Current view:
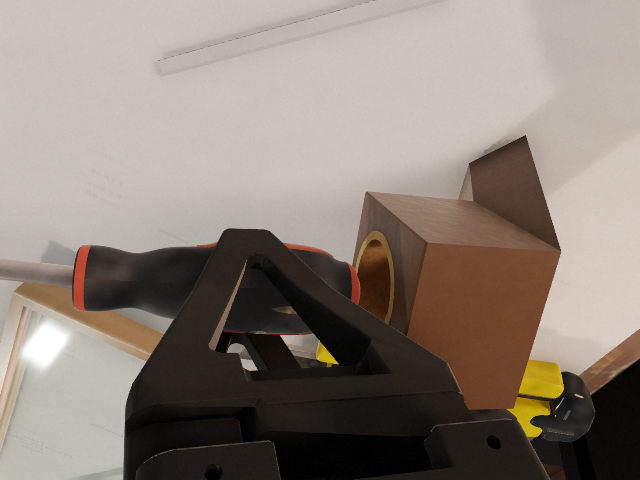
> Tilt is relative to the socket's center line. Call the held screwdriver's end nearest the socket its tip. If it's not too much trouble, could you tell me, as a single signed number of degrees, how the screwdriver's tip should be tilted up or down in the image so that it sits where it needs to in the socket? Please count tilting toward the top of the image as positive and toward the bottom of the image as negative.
+2°
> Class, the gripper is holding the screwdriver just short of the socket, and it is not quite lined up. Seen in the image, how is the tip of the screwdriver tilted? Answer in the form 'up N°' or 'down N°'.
down 2°
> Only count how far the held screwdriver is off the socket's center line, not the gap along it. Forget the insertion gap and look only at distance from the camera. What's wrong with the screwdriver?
Too far from the camera.
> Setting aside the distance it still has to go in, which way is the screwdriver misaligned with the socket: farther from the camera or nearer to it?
Farther
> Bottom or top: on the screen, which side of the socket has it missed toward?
bottom
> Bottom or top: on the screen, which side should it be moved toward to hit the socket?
top
